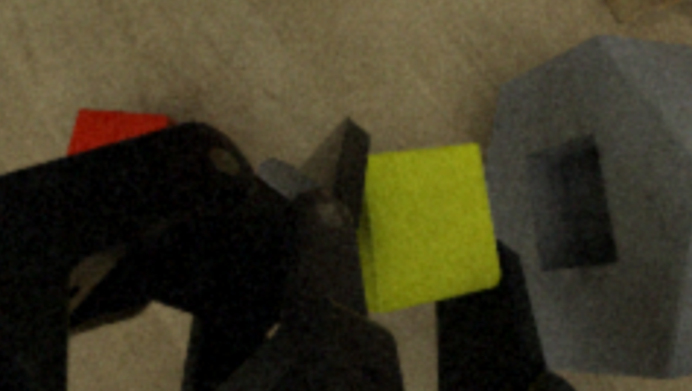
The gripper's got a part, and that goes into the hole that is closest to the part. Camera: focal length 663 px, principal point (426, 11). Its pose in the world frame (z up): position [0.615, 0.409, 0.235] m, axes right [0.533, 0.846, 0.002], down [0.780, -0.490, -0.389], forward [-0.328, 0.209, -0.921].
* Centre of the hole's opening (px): (566, 204)
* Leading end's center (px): (457, 216)
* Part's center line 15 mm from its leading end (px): (400, 225)
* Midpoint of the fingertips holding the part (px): (403, 214)
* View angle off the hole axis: 50.0 degrees
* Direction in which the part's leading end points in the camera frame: [0.87, 0.01, 0.49]
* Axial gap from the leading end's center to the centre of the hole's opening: 33.2 mm
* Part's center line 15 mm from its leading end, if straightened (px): (400, 218)
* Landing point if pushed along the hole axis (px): (567, 212)

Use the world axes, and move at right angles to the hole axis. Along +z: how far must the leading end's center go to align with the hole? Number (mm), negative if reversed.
0.1

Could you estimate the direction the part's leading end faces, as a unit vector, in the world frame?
[0.31, 0.83, -0.45]

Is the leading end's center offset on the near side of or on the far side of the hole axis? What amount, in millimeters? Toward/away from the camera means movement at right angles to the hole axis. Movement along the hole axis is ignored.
0.2 mm to the near side

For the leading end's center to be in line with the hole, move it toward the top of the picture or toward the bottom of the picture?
Up

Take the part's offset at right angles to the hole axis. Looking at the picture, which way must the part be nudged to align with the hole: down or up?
Up

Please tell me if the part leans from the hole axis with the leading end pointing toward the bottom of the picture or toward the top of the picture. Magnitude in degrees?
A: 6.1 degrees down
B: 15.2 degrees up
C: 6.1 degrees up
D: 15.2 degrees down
C

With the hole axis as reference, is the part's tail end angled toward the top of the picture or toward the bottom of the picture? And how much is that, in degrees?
6.1 degrees down

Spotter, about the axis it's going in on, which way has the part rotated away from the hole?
Clockwise

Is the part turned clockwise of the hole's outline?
Yes.

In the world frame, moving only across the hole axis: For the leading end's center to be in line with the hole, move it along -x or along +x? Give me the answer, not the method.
-x

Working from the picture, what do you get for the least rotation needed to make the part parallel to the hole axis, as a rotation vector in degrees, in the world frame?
[-2, -2, -5]
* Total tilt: 6.1 degrees
